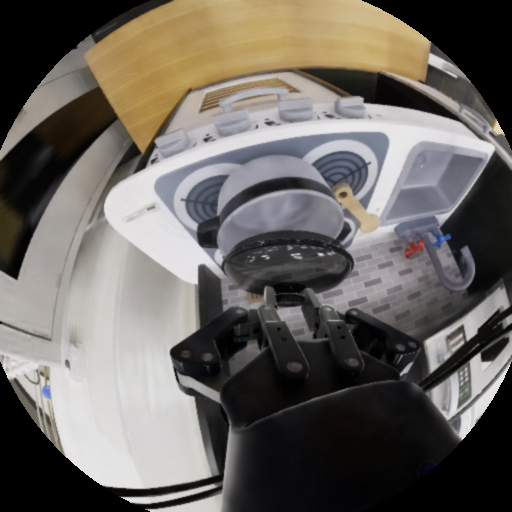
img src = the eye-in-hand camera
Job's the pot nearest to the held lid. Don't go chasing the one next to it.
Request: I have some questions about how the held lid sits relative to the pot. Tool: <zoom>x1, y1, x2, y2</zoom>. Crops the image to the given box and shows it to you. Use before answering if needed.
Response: <zoom>180, 140, 380, 340</zoom>
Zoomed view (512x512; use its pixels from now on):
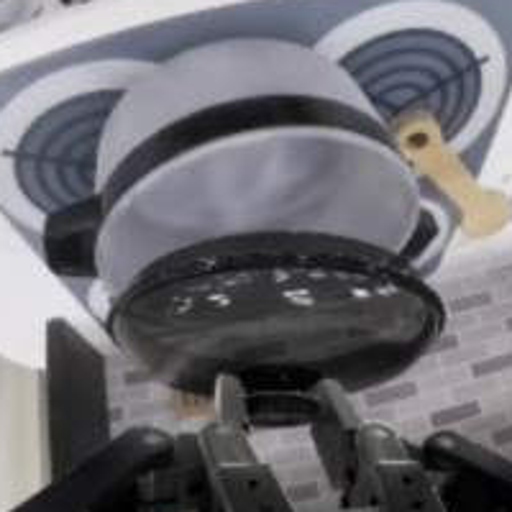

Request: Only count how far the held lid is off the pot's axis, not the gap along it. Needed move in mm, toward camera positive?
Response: 7 mm

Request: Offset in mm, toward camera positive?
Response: -7 mm

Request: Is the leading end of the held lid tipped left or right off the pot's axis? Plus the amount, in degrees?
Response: right, 11°

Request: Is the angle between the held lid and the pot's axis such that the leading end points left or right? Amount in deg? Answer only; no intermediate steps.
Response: right, 11°
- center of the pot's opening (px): (264, 254)
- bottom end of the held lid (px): (275, 314)
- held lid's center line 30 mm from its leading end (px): (276, 394)
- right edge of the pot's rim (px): (413, 217)
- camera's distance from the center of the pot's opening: 18.3 cm
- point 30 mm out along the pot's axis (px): (282, 327)
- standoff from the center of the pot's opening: 22 mm
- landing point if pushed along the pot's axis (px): (263, 264)
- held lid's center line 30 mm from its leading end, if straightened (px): (294, 392)
